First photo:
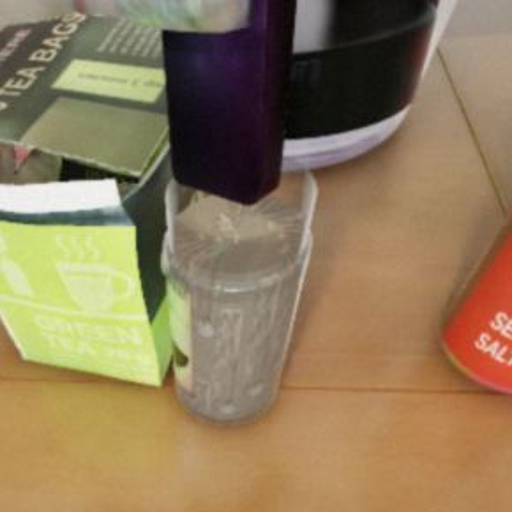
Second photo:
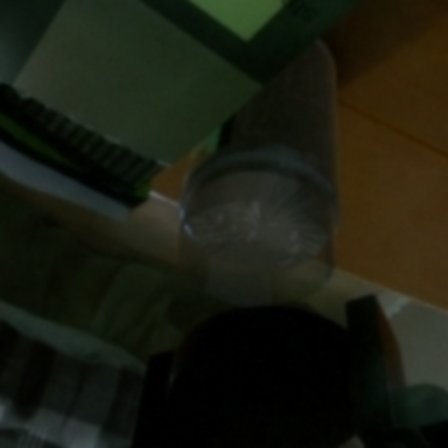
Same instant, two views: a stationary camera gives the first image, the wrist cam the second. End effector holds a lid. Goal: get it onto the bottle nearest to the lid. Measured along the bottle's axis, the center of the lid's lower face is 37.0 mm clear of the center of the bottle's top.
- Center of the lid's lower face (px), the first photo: x=295, y=97
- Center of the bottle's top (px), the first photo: x=236, y=229
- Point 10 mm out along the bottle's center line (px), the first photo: x=238, y=196
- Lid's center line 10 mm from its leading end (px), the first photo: x=301, y=36
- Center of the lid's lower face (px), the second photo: x=270, y=372
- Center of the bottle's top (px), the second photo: x=258, y=225
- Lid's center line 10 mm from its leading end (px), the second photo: x=269, y=406
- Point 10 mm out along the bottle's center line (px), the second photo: x=255, y=254
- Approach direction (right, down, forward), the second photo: [0.04, -0.59, 0.80]
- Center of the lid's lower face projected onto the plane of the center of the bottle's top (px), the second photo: x=278, y=256
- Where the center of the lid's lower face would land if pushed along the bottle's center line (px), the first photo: x=272, y=246
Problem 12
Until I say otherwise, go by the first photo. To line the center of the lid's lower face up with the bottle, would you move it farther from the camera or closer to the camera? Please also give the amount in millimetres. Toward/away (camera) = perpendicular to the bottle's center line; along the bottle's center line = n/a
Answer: 7.0 mm farther
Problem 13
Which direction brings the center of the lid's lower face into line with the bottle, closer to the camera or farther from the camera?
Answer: Farther
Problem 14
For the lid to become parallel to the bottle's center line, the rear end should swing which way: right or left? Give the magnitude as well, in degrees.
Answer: 3 degrees right
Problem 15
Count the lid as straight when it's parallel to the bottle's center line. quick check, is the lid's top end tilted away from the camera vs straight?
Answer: yes
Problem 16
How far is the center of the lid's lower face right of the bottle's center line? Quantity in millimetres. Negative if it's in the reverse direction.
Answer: 10.5
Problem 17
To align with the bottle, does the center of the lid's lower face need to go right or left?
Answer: Left
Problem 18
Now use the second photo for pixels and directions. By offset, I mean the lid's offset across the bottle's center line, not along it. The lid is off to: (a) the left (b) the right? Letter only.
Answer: b
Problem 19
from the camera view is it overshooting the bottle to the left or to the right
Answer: to the right
